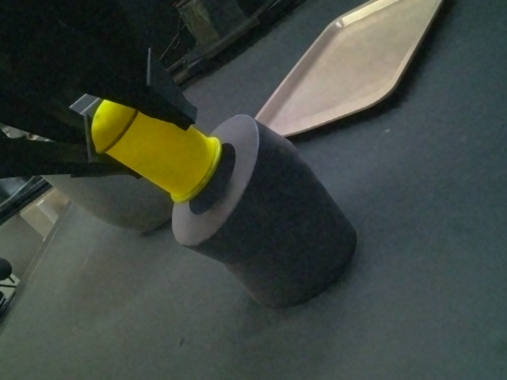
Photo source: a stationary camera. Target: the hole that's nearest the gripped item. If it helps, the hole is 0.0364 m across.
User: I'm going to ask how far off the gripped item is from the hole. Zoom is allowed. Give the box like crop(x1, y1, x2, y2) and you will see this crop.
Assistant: crop(20, 30, 270, 280)
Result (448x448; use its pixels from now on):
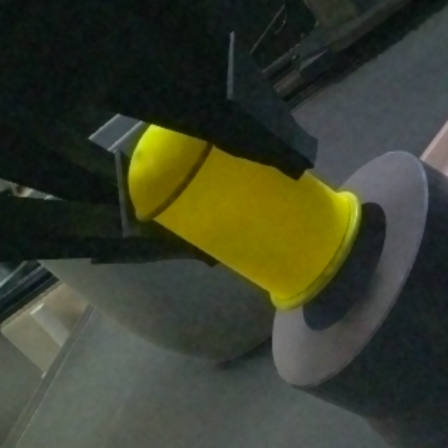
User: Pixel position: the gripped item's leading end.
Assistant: (317, 251)
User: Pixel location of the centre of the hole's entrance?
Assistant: (342, 265)
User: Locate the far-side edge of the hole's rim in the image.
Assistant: (318, 252)
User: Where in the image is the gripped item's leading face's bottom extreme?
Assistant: (279, 309)
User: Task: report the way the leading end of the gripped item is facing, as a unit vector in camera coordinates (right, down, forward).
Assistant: [0.72, 0.50, 0.49]
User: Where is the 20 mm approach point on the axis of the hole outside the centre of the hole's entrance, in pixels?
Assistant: (277, 231)
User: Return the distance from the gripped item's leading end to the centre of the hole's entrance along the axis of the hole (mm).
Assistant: 9 mm
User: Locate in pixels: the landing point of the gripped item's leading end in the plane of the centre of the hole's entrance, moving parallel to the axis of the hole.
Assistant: (346, 267)
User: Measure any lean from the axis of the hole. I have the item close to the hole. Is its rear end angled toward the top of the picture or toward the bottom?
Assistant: Top
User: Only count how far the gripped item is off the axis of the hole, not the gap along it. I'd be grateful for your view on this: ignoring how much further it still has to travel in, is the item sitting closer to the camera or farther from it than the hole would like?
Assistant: closer
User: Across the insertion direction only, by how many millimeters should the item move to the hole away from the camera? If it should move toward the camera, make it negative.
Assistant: +3 mm
